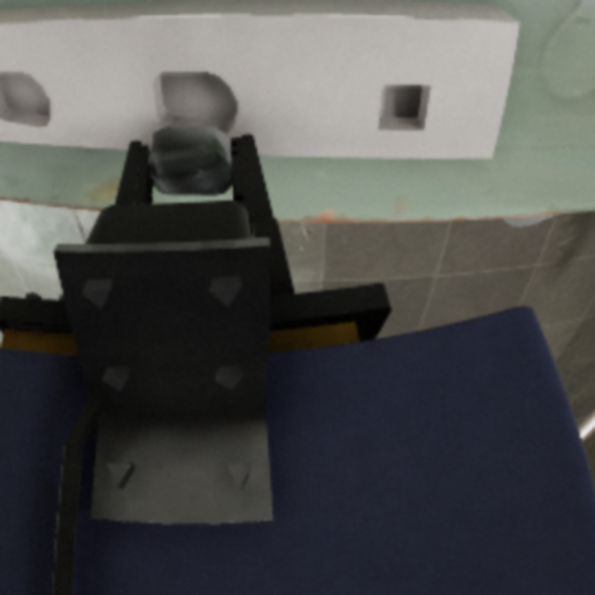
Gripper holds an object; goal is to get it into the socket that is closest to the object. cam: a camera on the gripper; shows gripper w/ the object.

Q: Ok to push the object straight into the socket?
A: No. Tilt the object's tail end 14° to the left and 5° toward the viewer, pivoting on its leading end. Move the object 5 mm to the left and 13 mm toward the viewer. Then push it straight in.

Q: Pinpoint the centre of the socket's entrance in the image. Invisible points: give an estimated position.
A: (195, 104)

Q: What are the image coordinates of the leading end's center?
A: (193, 147)

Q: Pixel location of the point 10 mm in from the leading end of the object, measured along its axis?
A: (193, 168)

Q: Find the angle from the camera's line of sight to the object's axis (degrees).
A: 41

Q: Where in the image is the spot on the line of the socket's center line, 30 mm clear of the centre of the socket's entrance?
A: (174, 152)

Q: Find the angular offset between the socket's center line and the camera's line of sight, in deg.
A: 29

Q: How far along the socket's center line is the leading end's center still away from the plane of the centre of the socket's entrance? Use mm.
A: 5 mm

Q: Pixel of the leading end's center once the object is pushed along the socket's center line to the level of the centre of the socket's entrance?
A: (196, 139)

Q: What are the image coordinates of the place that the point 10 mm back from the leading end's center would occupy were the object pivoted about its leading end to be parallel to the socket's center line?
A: (187, 164)

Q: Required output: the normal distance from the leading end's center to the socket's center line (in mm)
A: 14

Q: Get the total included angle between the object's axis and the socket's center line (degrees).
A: 15
